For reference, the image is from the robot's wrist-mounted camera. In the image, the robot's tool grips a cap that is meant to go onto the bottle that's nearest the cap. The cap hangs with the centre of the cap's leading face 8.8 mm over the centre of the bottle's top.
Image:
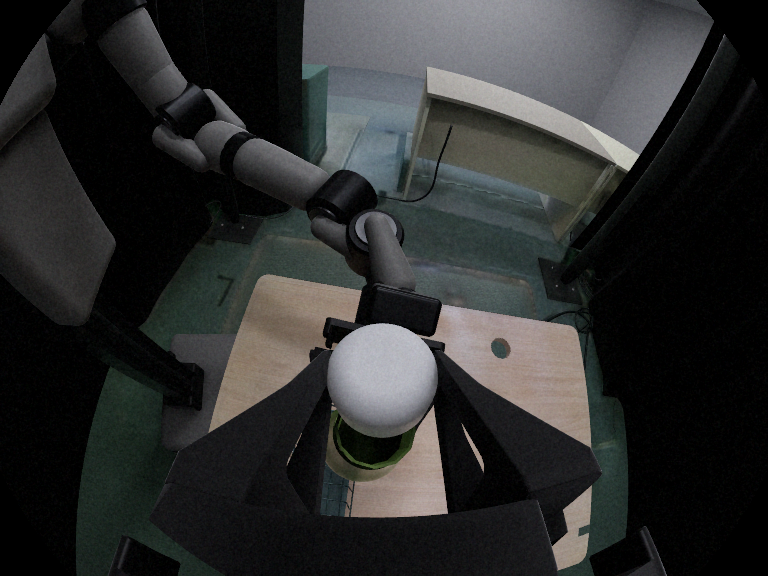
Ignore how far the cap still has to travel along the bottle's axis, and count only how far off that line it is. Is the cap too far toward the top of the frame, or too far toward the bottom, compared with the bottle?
Too far toward the top
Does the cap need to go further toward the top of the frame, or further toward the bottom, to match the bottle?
Further toward the bottom
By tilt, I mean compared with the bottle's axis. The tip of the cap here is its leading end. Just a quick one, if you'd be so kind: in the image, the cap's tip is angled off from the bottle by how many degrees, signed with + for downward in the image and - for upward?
+5.0°
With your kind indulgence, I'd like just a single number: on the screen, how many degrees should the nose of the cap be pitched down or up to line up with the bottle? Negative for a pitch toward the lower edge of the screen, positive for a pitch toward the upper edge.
+5.0°
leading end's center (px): (381,390)
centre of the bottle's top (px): (375,429)
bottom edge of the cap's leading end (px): (381,437)
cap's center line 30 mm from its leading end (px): (383,364)
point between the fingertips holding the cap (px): (382,362)
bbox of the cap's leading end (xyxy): [333, 347, 430, 437]
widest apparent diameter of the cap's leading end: 97 px
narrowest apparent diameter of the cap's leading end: 90 px
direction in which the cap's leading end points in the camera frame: [-0.02, 0.61, 0.79]
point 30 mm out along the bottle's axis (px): (385,421)
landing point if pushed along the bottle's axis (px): (379,394)
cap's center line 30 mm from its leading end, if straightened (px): (393,371)
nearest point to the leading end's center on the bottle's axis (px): (378,427)
